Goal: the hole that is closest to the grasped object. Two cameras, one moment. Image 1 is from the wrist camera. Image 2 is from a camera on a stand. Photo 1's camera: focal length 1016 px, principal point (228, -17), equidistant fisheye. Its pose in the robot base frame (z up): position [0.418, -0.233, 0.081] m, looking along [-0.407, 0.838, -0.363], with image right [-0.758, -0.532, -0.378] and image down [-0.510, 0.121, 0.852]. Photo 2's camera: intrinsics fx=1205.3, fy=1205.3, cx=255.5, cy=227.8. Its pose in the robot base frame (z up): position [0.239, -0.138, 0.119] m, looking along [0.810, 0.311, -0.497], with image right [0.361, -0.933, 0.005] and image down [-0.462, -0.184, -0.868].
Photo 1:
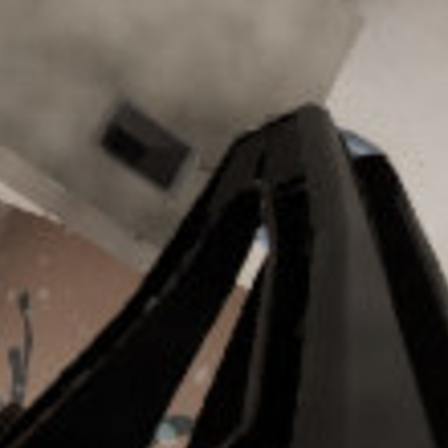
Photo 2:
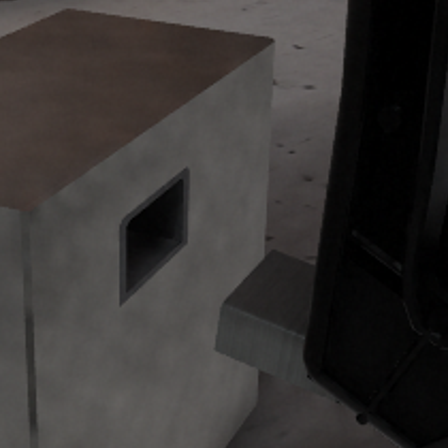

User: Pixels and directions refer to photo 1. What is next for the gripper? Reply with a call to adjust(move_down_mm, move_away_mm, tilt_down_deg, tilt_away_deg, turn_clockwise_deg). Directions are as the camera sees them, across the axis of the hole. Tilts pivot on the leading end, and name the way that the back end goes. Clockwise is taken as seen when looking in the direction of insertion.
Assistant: adjust(-3.1, -7.9, 6, -8, 6)
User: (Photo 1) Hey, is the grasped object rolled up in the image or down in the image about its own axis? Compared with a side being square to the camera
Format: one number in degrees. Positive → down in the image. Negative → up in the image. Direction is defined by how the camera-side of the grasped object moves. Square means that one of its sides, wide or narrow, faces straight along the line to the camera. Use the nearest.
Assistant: -29
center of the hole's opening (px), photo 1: (145, 146)
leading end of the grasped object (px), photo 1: (231, 170)
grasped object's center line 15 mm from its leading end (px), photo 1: (298, 163)
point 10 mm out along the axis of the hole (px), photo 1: (175, 147)
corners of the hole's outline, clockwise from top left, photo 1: (123, 99), (191, 149), (167, 192), (97, 143)
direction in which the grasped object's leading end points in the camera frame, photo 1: [-0.64, 0.20, 0.74]
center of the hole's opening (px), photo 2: (156, 232)
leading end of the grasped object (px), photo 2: (244, 297)
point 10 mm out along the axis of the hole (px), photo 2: (236, 249)
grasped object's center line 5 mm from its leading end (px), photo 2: (287, 314)
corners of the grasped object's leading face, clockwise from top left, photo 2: (274, 246), (266, 291), (213, 350), (220, 303)
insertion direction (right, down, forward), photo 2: [-0.93, -0.18, 0.31]
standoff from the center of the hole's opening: 14.4 mm
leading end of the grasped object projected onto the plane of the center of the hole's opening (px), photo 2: (123, 270)
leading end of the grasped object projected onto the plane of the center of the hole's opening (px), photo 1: (186, 167)
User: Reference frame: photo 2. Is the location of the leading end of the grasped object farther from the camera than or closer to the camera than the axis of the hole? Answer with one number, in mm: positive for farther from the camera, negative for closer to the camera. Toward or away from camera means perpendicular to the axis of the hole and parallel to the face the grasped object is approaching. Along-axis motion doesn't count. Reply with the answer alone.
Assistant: -6.8
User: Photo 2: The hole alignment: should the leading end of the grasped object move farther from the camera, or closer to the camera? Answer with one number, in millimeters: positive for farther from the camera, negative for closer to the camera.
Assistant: +6.8
